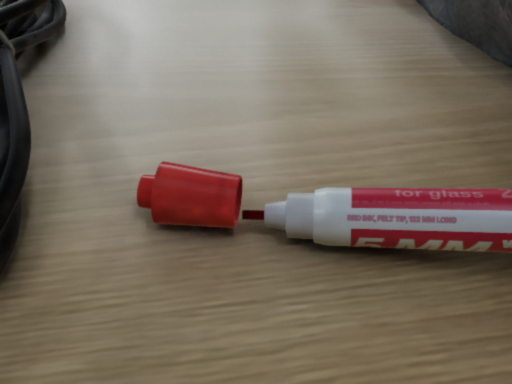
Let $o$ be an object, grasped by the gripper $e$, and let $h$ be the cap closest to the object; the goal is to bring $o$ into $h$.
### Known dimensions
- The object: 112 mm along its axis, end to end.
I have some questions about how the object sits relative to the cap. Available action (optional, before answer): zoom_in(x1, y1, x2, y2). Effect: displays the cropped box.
zoom_in(210, 140, 350, 280)
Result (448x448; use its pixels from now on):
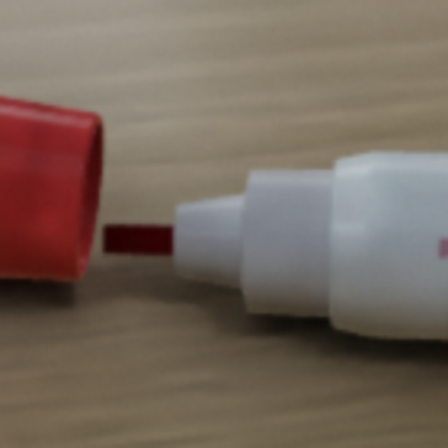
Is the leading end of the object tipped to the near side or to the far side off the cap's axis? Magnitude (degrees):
far side, 3.3°
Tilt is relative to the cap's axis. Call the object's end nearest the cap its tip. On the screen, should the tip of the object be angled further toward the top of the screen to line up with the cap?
Yes
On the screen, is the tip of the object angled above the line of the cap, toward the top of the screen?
No
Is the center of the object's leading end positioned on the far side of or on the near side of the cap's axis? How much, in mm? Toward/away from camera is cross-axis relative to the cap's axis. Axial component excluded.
Hard to tell from this view: probably between 7.0 mm to the near side and 4.0 mm to the far side. I'd look again from closer, or from another side.
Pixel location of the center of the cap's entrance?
[90, 197]
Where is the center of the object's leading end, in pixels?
[105, 238]
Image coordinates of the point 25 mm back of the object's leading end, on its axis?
[384, 245]
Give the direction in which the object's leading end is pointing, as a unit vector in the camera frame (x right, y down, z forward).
[-0.99, -0.02, 0.14]
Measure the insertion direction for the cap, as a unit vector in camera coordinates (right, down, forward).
[-0.99, -0.11, 0.09]
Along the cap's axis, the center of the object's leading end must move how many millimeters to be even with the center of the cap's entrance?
1.8 mm
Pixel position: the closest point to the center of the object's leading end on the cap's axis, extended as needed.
[109, 199]
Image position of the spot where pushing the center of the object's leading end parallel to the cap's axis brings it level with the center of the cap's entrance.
[86, 236]
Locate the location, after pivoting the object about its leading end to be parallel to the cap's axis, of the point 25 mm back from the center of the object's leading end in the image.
[382, 270]
